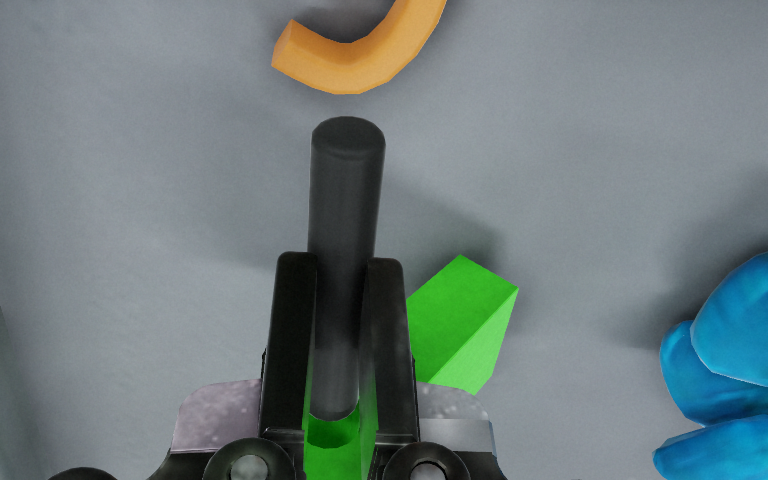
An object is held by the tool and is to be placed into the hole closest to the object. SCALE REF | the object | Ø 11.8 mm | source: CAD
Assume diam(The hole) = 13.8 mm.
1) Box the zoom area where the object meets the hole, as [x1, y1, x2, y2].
[140, 200, 420, 480]
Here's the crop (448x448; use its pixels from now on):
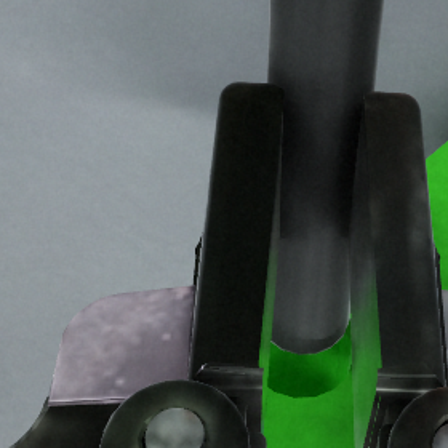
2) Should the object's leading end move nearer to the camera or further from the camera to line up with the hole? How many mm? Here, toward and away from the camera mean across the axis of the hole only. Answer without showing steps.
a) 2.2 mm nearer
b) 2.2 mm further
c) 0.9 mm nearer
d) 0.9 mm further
a
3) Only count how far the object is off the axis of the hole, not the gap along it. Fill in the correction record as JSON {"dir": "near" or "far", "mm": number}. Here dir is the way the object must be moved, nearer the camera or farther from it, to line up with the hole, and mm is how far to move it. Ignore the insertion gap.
{"dir": "near", "mm": 2.2}
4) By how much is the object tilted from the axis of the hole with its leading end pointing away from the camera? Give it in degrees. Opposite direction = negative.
-1
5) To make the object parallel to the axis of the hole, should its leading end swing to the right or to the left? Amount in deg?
left, 1°
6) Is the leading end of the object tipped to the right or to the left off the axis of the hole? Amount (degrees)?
right, 1°
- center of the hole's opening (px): x=301, y=352
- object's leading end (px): x=304, y=324
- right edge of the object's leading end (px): x=347, y=327
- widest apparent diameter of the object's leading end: 88 px
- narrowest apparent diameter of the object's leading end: 70 px
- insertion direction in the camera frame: [-0.11, 0.76, 0.65]
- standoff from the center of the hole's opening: 3.3 mm
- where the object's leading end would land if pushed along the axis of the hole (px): x=302, y=339
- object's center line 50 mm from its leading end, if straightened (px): x=331, y=36
